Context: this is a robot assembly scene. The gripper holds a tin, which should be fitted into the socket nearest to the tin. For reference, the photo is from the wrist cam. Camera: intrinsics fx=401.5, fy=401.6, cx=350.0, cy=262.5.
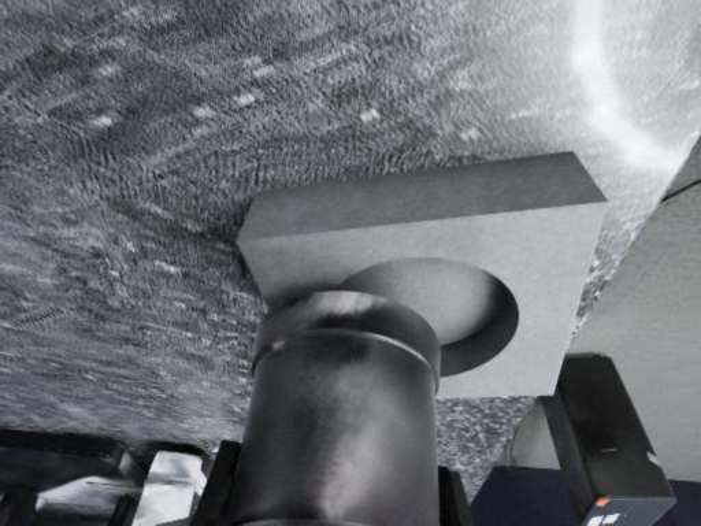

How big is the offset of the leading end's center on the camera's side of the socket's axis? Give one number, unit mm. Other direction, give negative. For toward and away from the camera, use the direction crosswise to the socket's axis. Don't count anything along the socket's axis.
-6.0
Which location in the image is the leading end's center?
(346, 351)
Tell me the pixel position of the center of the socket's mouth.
(417, 327)
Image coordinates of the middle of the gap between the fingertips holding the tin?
(337, 460)
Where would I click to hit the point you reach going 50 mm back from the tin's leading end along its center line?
(335, 482)
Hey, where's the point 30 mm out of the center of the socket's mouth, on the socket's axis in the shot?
(421, 394)
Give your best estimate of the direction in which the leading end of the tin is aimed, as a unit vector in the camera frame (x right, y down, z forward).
[0.07, -0.68, 0.73]
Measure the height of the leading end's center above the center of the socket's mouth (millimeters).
8.7 mm
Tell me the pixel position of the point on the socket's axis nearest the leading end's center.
(418, 345)
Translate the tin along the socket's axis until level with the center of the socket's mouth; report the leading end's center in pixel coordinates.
(348, 334)
